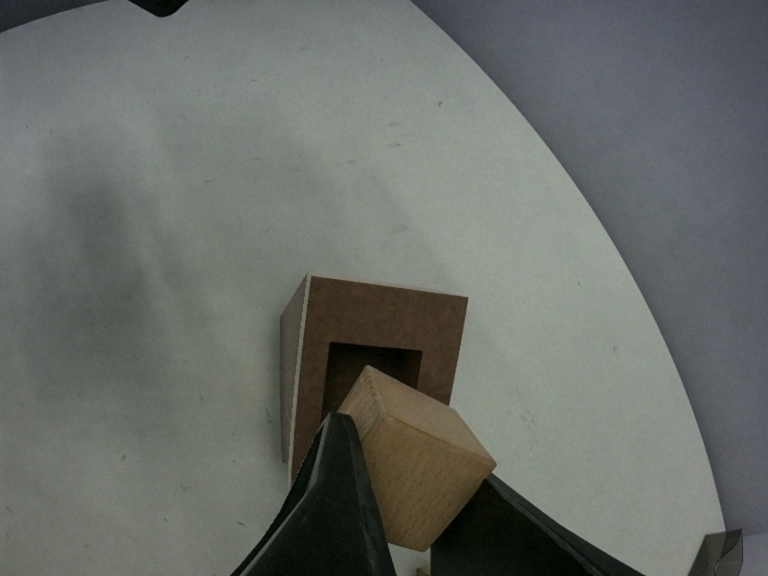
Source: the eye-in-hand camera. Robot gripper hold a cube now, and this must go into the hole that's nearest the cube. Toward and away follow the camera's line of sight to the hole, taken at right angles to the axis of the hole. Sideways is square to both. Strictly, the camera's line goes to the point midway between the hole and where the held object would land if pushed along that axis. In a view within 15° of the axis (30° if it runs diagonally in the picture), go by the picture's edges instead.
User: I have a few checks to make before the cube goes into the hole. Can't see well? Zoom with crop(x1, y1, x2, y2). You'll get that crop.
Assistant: crop(270, 286, 560, 576)
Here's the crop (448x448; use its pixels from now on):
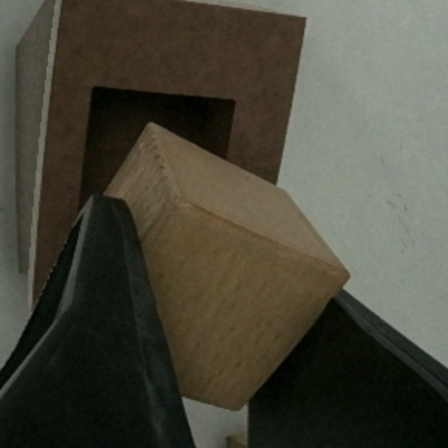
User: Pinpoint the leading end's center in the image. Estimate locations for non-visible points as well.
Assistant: (178, 223)
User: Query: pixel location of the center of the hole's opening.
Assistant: (156, 162)
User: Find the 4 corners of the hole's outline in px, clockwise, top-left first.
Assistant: (92, 85), (236, 99), (213, 228), (76, 222)
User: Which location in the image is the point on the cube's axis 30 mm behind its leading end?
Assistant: (210, 322)
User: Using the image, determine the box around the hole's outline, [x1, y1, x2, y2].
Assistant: [76, 85, 236, 228]
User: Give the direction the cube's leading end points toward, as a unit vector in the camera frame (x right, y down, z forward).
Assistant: [-0.15, -0.12, 0.98]
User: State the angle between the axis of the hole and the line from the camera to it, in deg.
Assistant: 24°
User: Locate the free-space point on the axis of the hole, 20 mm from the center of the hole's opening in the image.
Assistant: (177, 199)
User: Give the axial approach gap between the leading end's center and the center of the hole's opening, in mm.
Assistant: 22.9 mm
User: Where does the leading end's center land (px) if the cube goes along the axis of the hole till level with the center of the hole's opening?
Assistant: (153, 177)
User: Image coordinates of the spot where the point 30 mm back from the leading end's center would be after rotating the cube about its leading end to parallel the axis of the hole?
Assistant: (229, 313)
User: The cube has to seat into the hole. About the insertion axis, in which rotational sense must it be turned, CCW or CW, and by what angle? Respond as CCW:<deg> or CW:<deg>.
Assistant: CCW:23
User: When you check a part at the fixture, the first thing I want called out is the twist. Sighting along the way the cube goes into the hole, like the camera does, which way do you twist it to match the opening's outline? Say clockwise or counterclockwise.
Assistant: counterclockwise
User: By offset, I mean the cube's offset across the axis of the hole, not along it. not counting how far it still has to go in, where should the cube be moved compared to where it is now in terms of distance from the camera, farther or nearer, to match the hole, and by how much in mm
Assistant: nearer, 2.9 mm
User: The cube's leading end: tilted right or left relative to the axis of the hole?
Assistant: right
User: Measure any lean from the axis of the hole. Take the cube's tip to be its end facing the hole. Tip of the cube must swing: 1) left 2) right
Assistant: 1
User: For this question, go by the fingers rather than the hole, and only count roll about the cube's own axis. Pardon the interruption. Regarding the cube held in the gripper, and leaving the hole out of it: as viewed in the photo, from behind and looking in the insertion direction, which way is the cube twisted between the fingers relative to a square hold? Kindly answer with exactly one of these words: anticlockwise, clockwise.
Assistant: clockwise
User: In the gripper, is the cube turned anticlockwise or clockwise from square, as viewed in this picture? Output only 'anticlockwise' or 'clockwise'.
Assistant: clockwise
